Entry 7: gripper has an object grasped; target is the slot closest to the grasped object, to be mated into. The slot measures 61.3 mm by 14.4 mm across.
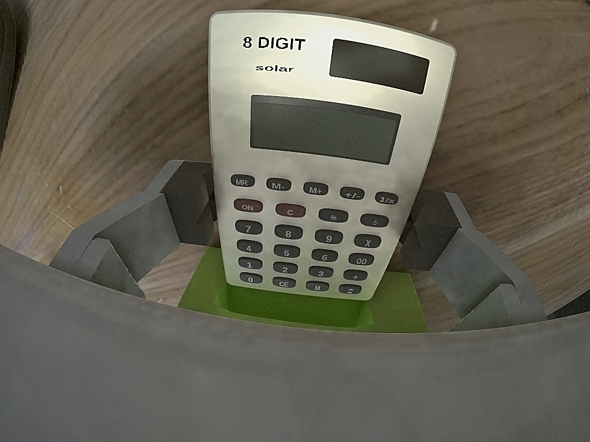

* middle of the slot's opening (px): (295, 306)
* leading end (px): (298, 289)
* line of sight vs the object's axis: 38°
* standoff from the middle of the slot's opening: 5 mm
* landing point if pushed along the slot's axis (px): (296, 298)
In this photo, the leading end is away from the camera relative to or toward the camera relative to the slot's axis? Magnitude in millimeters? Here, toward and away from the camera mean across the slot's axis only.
4 mm away
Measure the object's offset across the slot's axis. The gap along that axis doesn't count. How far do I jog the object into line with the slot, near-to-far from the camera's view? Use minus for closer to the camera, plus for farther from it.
-4 mm
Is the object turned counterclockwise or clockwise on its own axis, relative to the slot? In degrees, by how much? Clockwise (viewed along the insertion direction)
0°
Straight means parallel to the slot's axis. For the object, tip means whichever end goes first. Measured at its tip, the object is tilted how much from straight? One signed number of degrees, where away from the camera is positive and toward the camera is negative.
+5°
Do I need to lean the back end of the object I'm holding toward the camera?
No.
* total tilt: 5°
